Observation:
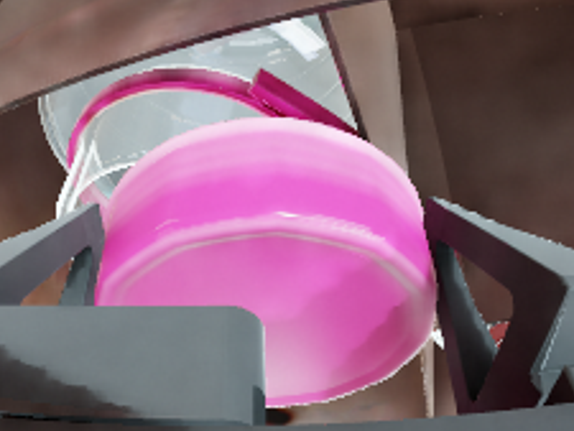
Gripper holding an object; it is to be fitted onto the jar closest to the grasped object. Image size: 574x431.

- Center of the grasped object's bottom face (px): (264, 247)
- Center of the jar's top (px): (177, 247)
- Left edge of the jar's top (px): (56, 231)
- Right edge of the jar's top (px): (303, 264)
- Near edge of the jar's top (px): (181, 158)
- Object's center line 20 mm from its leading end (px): (265, 294)
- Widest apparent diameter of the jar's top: 252 px
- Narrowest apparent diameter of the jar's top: 148 px
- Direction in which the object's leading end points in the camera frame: [-0.01, -0.77, 0.64]
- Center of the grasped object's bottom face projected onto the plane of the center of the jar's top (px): (266, 221)
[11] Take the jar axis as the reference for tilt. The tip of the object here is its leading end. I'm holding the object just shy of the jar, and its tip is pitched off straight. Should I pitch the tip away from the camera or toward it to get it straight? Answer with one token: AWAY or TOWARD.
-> TOWARD
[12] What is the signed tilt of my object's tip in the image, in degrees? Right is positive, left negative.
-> -4°
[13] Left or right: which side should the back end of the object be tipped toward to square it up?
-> Left
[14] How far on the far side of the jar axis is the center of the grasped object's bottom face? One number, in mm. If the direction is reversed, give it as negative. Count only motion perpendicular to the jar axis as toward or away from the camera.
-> -23.3
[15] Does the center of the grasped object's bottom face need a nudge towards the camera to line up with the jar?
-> No
